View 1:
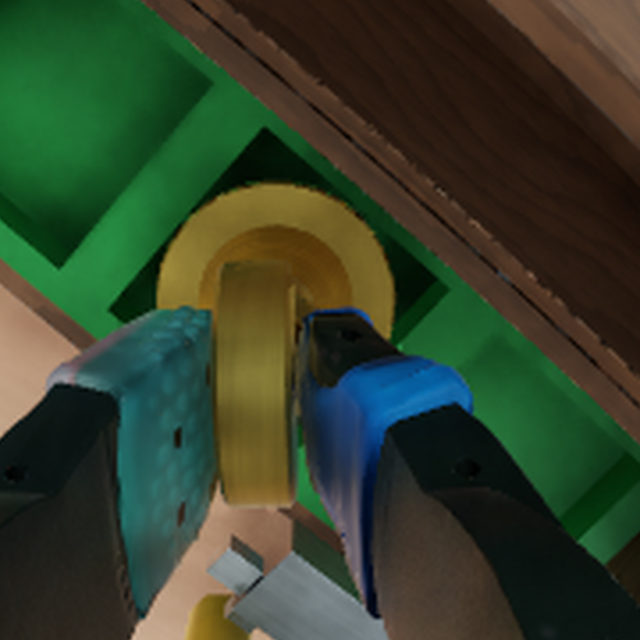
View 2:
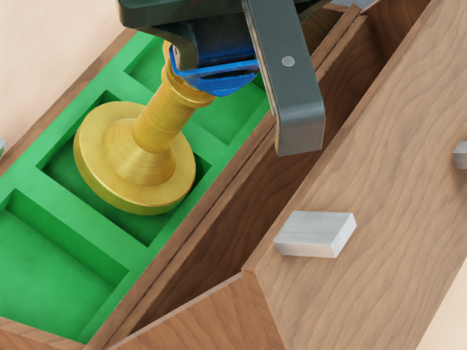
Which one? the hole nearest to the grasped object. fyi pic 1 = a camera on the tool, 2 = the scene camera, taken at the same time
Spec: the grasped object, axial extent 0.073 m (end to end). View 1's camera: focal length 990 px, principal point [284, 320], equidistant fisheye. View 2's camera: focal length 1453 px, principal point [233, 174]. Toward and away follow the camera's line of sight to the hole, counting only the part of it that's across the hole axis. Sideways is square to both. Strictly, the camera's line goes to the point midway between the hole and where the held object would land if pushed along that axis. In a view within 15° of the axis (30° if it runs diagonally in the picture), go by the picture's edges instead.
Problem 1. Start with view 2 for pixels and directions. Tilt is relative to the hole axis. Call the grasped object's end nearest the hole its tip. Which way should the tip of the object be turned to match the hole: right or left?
Right
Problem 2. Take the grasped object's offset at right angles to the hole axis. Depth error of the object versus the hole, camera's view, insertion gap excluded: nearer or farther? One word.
farther
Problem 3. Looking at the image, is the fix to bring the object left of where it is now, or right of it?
The fix is to bring it left.
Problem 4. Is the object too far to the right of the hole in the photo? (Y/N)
Y
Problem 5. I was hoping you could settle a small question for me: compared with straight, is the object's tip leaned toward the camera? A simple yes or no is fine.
Yes
